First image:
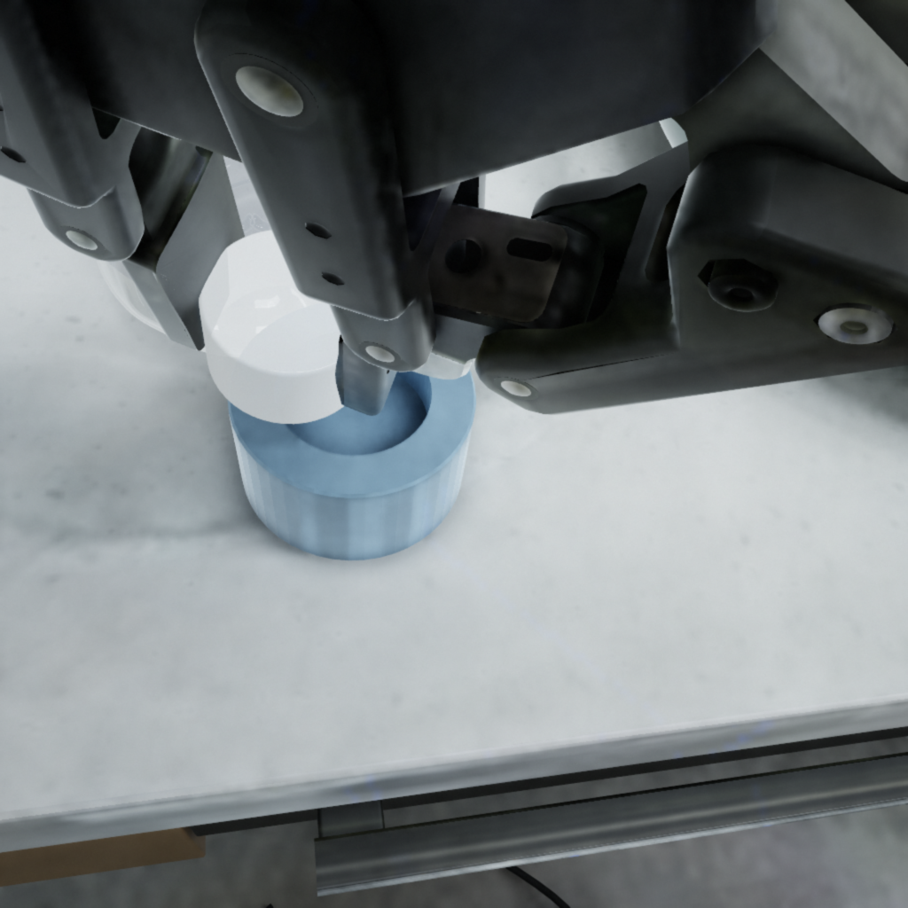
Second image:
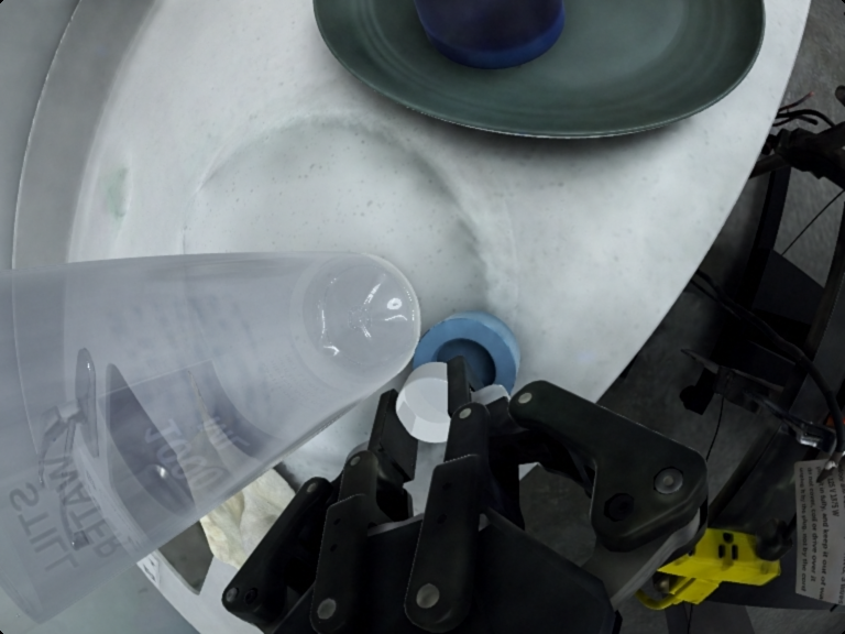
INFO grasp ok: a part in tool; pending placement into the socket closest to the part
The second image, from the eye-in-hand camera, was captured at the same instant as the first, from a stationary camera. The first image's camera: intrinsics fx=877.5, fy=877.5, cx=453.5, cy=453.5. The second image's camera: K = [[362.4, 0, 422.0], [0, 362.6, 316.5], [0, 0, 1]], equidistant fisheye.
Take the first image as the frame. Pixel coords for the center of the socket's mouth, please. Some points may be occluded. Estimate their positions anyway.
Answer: (353, 389)
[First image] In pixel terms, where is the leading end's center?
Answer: (289, 352)
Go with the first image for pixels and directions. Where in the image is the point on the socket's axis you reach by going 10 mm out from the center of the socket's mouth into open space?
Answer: (353, 357)
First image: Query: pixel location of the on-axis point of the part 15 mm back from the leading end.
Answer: (289, 307)
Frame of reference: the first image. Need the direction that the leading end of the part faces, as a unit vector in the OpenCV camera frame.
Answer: [-0.17, 0.41, 0.90]
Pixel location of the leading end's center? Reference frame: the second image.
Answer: (437, 393)
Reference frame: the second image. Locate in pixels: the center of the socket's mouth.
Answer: (462, 371)
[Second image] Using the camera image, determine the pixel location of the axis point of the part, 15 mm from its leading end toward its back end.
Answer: (433, 408)
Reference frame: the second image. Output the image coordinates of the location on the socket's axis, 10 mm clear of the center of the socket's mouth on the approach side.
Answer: (457, 378)
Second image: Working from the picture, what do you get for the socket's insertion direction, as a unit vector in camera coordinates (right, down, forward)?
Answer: [0.33, -0.15, 0.93]
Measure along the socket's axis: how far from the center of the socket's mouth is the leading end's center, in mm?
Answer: 9.4 mm
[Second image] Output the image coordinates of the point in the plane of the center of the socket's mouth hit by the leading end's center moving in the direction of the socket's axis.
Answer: (443, 386)
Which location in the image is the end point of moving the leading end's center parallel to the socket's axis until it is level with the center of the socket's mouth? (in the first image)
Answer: (292, 383)
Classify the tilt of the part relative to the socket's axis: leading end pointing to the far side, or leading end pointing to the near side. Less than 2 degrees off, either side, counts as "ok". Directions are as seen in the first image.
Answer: far side
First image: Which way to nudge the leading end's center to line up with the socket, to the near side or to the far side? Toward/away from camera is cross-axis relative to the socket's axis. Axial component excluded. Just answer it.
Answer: near side
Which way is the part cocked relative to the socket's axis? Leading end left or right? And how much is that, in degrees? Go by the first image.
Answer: left, 3.6 degrees
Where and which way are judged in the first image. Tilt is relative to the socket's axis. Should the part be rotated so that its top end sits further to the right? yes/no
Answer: no
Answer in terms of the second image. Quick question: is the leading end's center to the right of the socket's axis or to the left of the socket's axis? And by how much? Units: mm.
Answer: left, 8.6 mm
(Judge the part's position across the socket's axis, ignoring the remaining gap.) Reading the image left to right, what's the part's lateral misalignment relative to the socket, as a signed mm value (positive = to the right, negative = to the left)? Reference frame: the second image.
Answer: -8.6 mm
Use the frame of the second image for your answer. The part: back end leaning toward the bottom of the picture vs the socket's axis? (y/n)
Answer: yes
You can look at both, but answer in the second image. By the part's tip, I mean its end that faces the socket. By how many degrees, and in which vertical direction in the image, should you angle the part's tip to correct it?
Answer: 2.5° down
